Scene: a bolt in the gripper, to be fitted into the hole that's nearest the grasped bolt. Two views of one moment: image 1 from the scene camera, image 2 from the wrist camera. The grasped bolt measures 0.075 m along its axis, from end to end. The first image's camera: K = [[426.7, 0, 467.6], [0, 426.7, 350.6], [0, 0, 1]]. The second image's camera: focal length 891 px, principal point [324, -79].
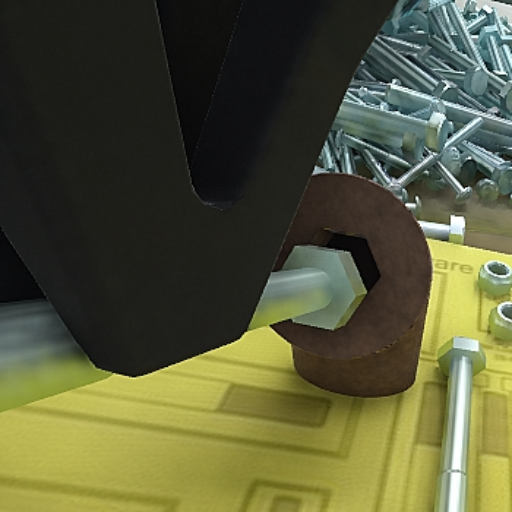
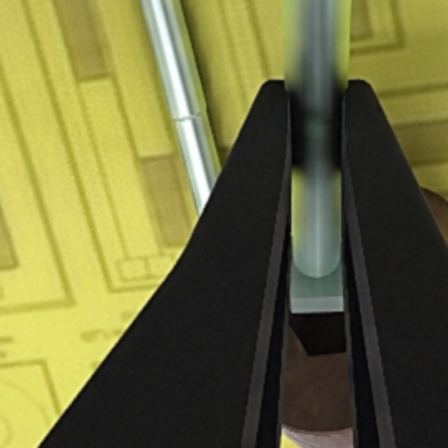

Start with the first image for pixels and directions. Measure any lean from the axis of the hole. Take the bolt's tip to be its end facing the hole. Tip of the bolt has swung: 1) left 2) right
2

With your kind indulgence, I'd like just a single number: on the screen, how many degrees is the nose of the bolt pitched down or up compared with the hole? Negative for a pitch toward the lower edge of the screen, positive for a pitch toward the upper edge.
+5°

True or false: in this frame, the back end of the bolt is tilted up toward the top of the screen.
False

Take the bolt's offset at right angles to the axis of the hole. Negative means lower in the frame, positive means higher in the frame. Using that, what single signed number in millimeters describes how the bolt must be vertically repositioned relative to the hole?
+2.8 mm

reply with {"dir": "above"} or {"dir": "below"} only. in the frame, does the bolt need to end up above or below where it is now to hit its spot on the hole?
{"dir": "above"}

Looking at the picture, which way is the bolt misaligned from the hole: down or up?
Down
